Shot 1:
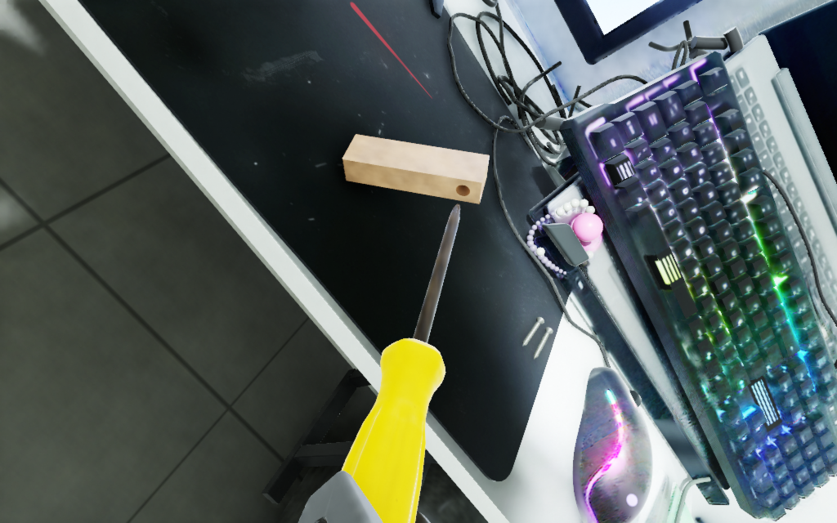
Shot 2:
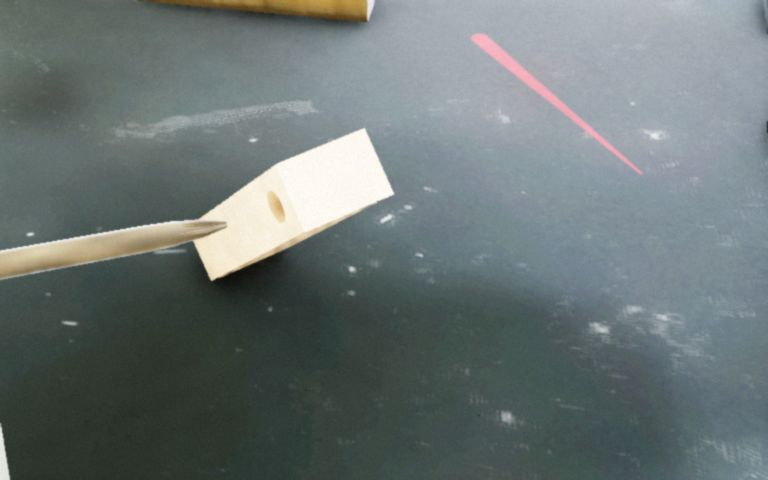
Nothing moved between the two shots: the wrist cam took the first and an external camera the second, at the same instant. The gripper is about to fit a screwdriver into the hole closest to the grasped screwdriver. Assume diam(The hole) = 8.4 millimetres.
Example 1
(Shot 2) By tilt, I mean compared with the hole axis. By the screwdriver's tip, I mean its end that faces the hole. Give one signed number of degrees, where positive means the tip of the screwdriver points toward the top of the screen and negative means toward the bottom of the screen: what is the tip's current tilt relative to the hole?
-12
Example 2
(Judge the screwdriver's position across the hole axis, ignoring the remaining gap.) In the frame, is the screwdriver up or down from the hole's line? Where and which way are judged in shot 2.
It's up from the line in the frame.
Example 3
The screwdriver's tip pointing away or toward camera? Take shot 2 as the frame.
away
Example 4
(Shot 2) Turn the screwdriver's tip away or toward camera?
toward
